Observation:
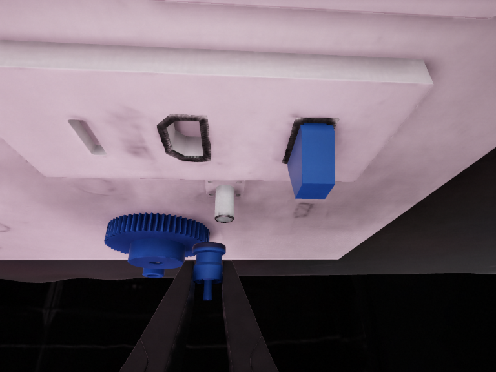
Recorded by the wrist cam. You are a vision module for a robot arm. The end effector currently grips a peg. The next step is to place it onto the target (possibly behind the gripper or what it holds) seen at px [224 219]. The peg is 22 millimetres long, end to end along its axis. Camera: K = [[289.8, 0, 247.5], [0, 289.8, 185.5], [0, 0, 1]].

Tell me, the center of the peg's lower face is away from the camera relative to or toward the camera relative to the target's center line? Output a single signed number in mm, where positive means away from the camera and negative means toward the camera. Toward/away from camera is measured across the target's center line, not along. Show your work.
Leading end at [209, 245], target at [224, 219]
Gap along the axis ≈ 9.2 mm
Pushed straight on, it lands at [210, 226]
Its miss has a component of 6.8 px away from the camera
Scale that way ≈ 0.8 px/mm
Offset = 6.8 / 0.8 = 8.5 mm
Final answer: 8.5

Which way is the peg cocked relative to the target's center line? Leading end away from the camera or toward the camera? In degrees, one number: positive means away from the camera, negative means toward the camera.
-2
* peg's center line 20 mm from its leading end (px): [207, 294]
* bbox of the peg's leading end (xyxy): [192, 241, 225, 249]
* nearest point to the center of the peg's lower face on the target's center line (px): [223, 240]
